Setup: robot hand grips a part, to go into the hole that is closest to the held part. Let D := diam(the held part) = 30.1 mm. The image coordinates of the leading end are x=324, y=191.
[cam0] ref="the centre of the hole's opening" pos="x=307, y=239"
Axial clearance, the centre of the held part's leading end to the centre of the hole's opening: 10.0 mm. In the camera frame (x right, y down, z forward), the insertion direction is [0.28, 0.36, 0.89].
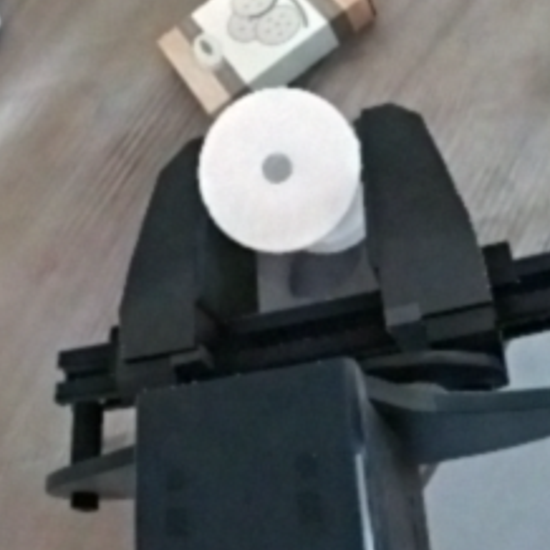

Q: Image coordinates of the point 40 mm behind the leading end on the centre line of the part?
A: x=287, y=174
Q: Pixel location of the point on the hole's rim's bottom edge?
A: x=306, y=297
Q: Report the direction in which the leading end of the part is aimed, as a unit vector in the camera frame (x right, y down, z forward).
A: [0.16, 0.04, 0.99]
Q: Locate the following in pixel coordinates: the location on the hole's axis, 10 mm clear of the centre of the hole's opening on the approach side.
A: x=294, y=225
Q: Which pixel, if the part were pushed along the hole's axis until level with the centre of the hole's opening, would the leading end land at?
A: x=335, y=206
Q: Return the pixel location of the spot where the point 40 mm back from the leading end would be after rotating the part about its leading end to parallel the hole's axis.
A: x=265, y=111
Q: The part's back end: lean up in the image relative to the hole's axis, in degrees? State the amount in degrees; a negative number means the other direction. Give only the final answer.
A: -19
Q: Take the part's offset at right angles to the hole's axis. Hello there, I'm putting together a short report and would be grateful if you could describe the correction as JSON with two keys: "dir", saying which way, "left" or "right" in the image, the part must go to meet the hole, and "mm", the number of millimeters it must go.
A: {"dir": "left", "mm": 7.4}
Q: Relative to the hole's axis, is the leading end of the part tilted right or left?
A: Left
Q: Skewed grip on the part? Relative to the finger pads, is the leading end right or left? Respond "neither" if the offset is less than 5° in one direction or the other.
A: neither
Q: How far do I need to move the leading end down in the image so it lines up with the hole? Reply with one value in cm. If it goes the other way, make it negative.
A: +0.82
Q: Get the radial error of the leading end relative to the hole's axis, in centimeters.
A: 1.10 cm
